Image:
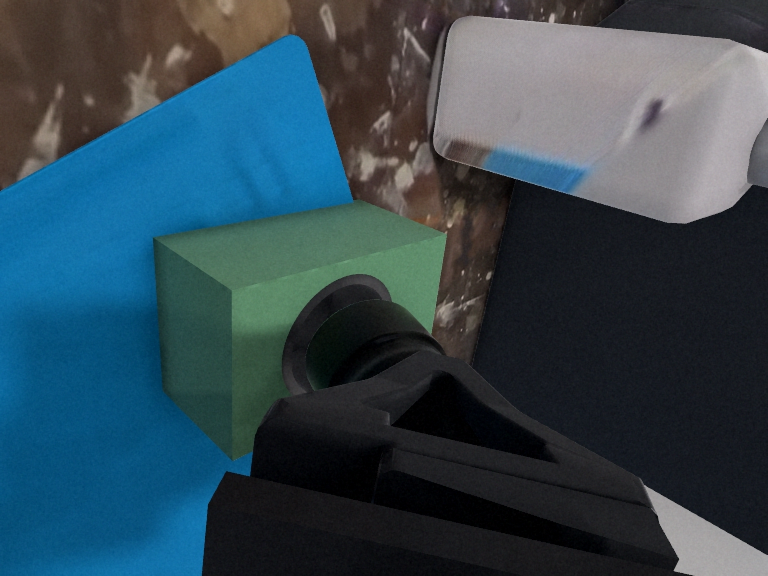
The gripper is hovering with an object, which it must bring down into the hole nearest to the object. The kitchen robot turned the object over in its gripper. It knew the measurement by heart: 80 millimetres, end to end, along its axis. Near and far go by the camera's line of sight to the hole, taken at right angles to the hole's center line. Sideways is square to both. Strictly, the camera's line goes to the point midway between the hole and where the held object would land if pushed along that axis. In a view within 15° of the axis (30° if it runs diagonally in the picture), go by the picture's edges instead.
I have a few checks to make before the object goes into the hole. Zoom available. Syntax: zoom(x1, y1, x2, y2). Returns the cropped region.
zoom(230, 160, 570, 500)
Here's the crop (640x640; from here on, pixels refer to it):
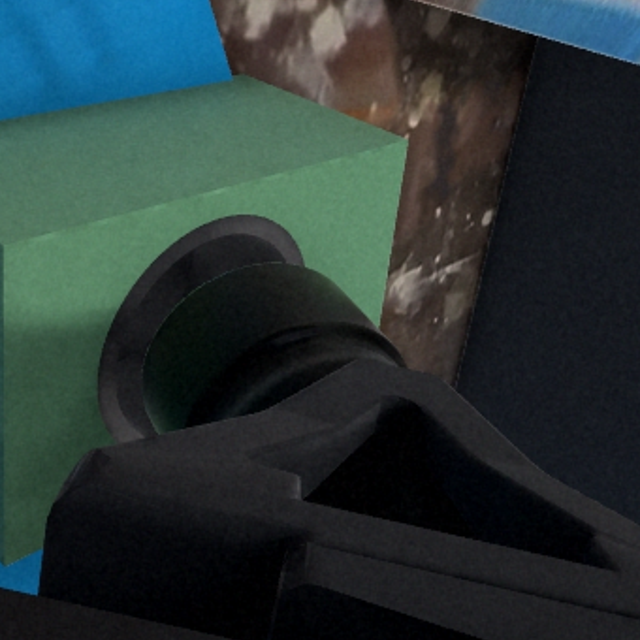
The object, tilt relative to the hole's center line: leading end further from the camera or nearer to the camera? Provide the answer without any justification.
further
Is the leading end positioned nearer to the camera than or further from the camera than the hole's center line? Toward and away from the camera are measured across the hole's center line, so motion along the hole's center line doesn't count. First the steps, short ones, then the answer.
Leading end at (251, 360), hole at (210, 339)
Gap along the axis ≈ 14.2 mm
Pushed straight in, it lands at (202, 329)
Its miss has a component of 11.6 px nearer to the camera
Scale that way ≈ 3.16 px/mm
Offset = 11.6 / 3.16 = 3.7 mm
So: nearer
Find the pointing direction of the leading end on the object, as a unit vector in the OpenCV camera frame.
[-0.40, -0.44, 0.80]
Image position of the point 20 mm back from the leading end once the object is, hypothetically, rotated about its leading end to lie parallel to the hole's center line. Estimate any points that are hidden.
(327, 408)
